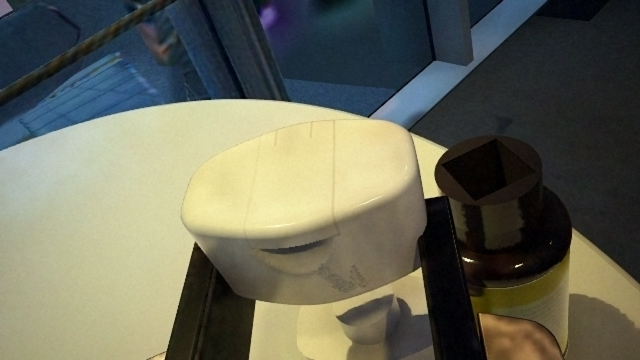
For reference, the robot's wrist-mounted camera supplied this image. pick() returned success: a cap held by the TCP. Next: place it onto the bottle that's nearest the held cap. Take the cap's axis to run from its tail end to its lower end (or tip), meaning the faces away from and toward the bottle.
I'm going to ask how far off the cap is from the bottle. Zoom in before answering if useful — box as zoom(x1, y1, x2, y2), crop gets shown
zoom(160, 20, 500, 360)
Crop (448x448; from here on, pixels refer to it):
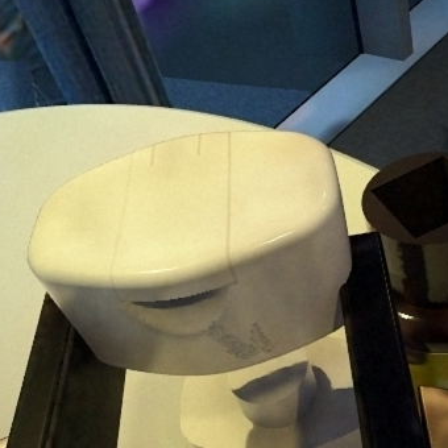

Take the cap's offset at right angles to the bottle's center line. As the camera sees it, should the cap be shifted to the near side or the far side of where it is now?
the far side

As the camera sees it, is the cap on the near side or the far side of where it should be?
the near side

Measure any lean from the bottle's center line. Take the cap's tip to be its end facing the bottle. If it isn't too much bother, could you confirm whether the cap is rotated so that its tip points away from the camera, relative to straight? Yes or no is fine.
Yes

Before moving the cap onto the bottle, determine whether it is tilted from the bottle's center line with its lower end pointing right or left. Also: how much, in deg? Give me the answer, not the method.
1° left

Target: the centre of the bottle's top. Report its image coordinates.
(265, 365)

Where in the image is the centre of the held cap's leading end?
(218, 296)

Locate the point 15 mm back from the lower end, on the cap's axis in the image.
(191, 236)

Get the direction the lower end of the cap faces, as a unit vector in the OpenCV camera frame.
[0.28, 0.70, 0.66]

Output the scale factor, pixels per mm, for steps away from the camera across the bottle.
3.9

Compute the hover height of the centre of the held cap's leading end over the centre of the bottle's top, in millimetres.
36

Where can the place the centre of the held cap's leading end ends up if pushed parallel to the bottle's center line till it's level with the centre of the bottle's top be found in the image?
(269, 407)
